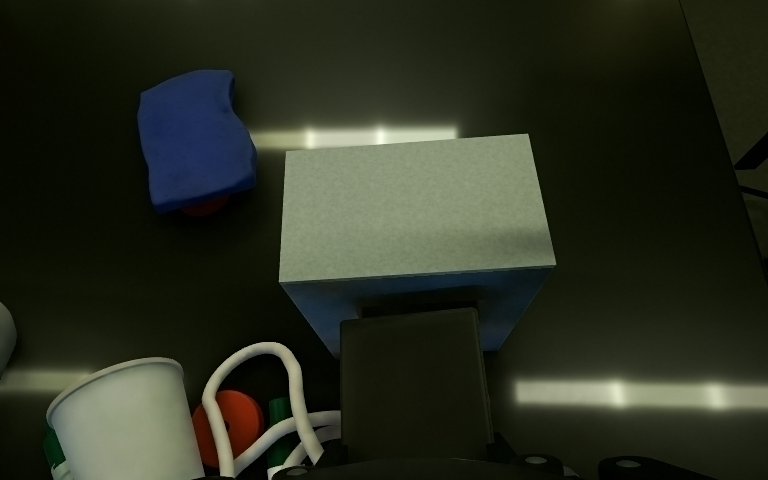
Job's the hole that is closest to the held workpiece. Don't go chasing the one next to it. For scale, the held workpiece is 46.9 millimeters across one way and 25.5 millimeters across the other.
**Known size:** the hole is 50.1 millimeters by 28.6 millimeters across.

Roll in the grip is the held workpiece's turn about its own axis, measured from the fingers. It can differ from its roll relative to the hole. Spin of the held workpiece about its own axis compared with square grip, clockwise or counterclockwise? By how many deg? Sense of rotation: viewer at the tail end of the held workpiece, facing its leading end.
counterclockwise, 7°
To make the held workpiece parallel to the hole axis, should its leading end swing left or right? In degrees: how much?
0°
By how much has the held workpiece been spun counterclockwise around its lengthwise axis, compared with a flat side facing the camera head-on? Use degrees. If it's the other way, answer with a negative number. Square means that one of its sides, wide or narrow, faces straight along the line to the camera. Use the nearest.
7
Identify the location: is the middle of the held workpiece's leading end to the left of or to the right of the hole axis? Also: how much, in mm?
left, 3.7 mm
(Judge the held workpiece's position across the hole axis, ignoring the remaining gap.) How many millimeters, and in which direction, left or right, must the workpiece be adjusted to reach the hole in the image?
3.7 mm, right
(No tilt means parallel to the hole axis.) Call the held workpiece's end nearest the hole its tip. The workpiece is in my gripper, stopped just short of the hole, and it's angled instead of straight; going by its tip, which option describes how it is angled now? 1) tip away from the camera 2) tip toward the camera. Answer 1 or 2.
2
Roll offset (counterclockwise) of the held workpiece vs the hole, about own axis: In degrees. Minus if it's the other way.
8
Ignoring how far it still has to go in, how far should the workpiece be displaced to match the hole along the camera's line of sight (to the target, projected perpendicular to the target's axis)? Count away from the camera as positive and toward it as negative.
+18.8 mm
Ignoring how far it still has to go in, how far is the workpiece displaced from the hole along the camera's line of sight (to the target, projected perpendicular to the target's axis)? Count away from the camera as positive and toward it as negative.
-18.8 mm
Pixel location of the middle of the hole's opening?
[420, 314]
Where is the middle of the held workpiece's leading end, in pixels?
[411, 321]
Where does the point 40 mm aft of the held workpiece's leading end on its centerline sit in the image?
[420, 442]
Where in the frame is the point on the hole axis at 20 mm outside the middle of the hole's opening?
[424, 365]
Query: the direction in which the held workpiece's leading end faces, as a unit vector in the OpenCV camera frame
[-0.05, -0.91, 0.40]
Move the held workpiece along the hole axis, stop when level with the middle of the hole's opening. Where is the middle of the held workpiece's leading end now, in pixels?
[409, 300]
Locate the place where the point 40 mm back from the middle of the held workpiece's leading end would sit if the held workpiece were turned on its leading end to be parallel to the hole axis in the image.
[419, 442]
